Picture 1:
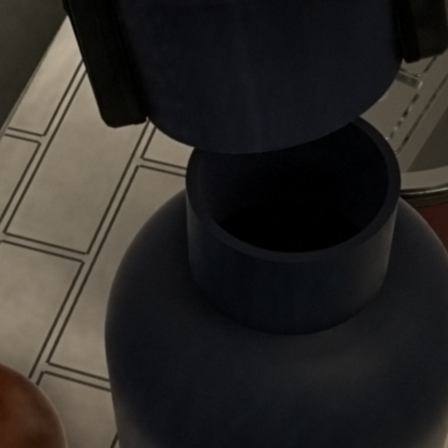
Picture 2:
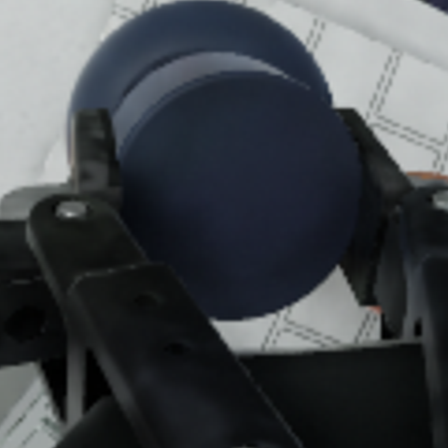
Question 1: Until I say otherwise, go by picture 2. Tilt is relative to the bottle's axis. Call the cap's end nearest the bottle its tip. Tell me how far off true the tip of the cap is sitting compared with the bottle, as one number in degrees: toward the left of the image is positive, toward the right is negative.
9.1°
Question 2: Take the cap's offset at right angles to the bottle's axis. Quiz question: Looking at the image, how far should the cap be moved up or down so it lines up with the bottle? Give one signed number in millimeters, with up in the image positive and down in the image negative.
+5.1 mm
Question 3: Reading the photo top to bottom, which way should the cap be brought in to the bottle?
Toward the top
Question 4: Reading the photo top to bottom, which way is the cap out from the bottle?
Toward the bottom
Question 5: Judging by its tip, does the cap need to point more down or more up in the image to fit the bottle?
down
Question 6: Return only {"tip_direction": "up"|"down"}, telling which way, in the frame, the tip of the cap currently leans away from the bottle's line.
{"tip_direction": "up"}
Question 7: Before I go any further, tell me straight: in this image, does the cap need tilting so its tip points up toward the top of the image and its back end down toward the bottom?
No
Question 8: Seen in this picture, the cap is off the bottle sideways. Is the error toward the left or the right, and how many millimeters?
Toward the right, 3.8 mm
